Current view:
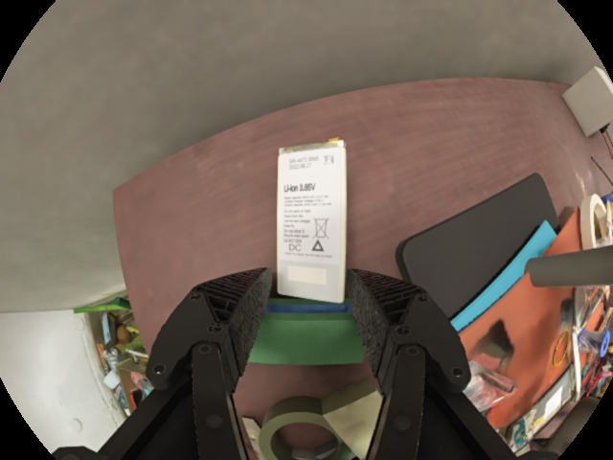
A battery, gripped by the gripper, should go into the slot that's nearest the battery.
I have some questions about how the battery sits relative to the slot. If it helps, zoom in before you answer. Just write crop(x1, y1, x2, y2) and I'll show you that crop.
crop(230, 70, 490, 330)
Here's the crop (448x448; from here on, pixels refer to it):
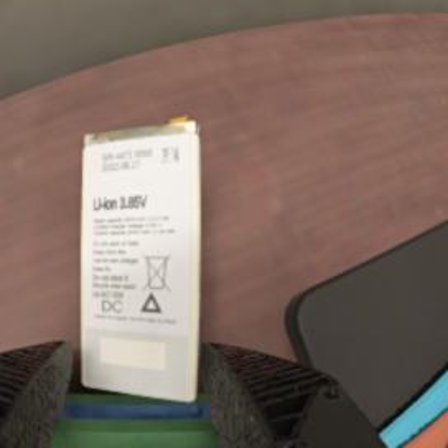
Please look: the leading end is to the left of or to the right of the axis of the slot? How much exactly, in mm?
Right, 0.5 mm
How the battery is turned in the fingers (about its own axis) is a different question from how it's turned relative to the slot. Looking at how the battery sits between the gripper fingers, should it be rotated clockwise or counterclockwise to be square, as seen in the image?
Counterclockwise
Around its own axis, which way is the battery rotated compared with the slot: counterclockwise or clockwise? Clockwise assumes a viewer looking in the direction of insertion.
Clockwise
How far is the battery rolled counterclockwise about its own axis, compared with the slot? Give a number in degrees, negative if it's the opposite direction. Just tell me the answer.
-24
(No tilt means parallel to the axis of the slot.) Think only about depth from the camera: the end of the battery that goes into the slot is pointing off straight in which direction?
Toward the camera
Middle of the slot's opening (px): x=134, y=412
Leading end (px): x=136, y=394
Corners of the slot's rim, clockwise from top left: x=69, y=404, x=200, y=403, x=204, y=418, x=65, y=418
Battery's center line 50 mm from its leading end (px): x=137, y=252
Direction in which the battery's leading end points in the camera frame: [-0.01, 1.00, 0.04]
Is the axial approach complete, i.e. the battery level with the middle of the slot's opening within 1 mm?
No
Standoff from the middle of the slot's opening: 7.7 mm
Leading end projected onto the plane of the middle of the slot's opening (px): x=136, y=412
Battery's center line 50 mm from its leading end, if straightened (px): x=135, y=254
